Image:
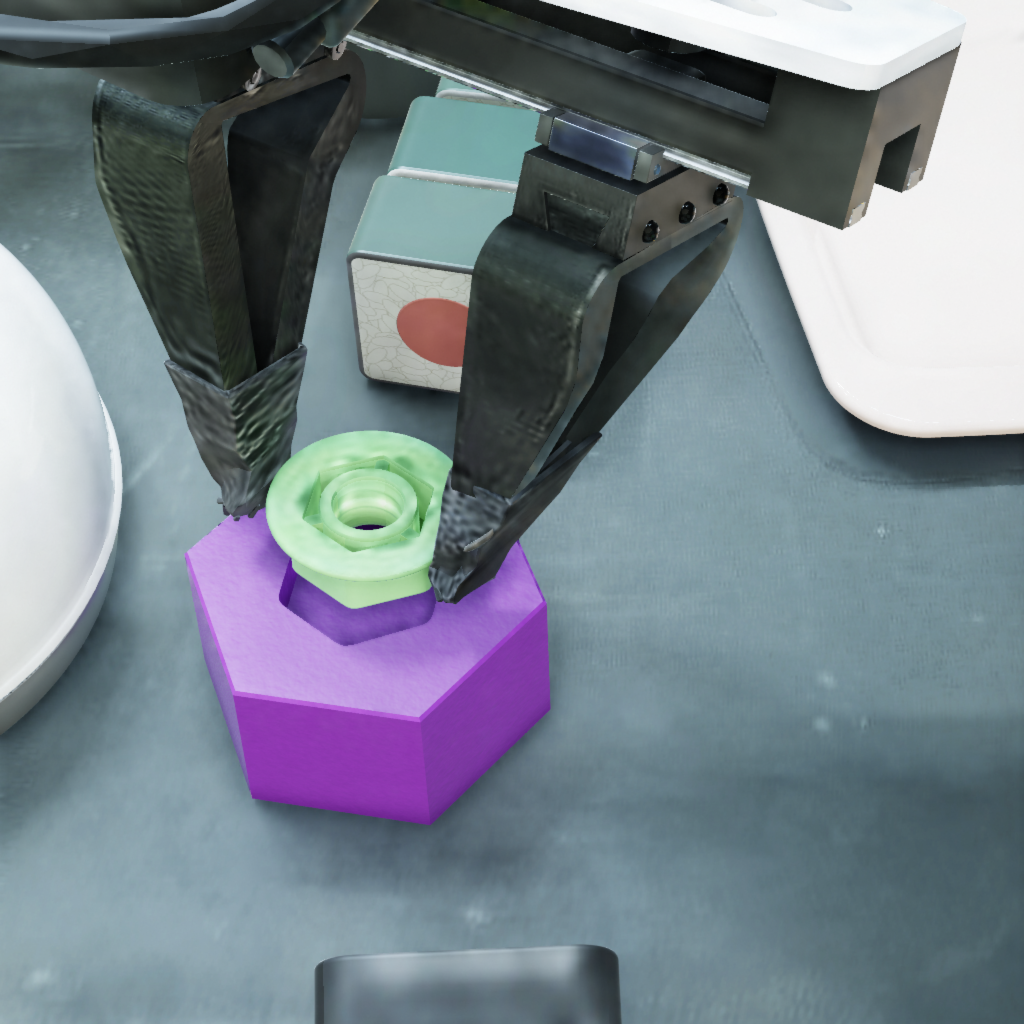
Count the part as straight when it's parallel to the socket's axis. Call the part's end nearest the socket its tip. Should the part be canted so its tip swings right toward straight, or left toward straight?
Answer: Right
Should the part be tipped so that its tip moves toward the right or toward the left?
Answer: Its tip should move toward the right.
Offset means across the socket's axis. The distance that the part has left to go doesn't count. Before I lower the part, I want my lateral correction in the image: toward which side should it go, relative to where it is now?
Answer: The left.
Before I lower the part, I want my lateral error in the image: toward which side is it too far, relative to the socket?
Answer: The right.
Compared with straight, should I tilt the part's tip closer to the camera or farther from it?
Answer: Farther from the camera.
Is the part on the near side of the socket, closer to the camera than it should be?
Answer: No
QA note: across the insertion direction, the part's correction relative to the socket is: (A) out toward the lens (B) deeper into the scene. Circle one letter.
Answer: A
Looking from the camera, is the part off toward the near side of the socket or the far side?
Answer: Far side
